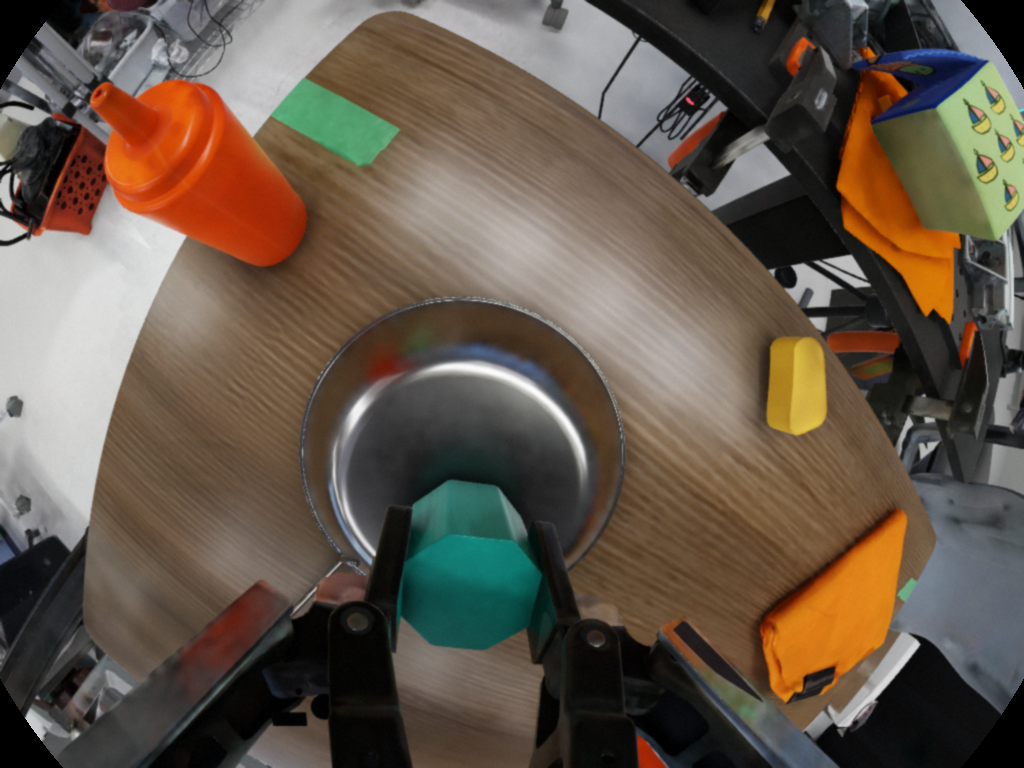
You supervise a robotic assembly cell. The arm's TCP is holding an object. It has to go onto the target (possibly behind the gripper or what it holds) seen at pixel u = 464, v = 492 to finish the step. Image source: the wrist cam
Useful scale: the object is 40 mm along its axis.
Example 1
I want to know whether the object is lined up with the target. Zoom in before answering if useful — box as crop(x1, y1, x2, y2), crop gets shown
crop(190, 290, 630, 730)
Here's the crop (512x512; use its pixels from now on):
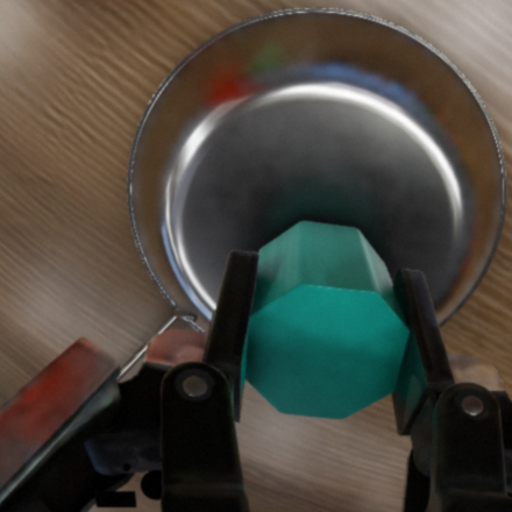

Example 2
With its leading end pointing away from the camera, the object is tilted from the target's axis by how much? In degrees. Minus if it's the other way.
0

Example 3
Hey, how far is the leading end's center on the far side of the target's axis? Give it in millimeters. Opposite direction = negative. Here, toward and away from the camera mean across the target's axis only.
14

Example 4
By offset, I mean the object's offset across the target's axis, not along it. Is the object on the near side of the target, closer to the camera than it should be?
No

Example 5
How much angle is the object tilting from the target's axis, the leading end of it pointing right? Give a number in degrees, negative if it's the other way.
-1

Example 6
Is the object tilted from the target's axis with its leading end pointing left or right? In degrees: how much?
1° left

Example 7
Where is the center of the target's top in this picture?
(319, 235)

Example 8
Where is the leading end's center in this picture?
(319, 280)

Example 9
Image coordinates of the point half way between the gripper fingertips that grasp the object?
(325, 286)

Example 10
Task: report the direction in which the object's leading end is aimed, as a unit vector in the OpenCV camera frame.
[-0.14, -0.10, 0.98]

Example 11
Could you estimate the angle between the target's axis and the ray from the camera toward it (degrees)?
21

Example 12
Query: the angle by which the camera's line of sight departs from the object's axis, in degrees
26

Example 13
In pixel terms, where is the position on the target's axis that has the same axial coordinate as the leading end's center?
(319, 238)

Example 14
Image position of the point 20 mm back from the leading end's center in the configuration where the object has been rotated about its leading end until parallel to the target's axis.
(321, 314)

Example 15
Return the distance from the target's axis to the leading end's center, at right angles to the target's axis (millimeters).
14
